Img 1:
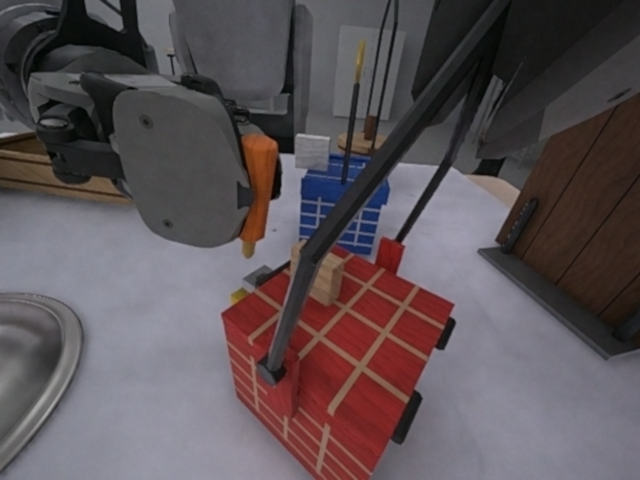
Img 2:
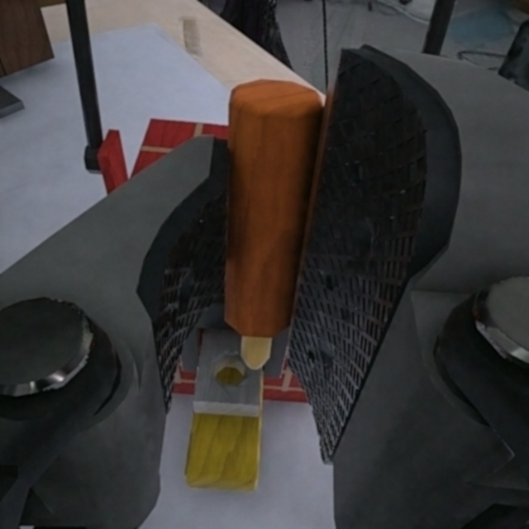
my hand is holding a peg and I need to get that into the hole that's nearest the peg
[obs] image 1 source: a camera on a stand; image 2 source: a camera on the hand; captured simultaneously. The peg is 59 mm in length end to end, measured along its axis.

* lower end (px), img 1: [247, 256]
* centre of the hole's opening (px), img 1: [265, 278]
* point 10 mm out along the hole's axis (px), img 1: [264, 263]
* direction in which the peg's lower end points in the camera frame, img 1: [-0.24, 0.74, 0.63]
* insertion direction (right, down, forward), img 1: [-0.08, 0.83, 0.56]
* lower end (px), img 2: [254, 364]
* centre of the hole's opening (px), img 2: [229, 369]
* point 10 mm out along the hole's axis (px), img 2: [230, 349]
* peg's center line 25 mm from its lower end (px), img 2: [261, 278]
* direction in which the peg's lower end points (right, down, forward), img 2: [-0.07, 0.77, 0.63]
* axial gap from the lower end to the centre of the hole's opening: 14.6 mm
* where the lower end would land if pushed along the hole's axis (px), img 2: [251, 392]
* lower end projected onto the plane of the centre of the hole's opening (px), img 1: [249, 279]
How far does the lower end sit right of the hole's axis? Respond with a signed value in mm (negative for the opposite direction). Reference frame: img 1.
-7.9
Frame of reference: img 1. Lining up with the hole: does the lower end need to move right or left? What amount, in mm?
7.9 mm right
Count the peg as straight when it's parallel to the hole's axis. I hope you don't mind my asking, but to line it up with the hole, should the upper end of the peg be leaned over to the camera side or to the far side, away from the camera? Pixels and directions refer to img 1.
Far side
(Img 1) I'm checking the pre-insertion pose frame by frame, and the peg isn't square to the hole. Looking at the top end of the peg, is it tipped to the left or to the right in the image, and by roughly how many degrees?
To the right, about 7.6°
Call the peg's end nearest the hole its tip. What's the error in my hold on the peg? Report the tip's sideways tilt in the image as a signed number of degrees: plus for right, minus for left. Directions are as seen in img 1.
-7.6°
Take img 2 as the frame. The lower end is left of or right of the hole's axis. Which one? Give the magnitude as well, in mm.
5.7 mm right
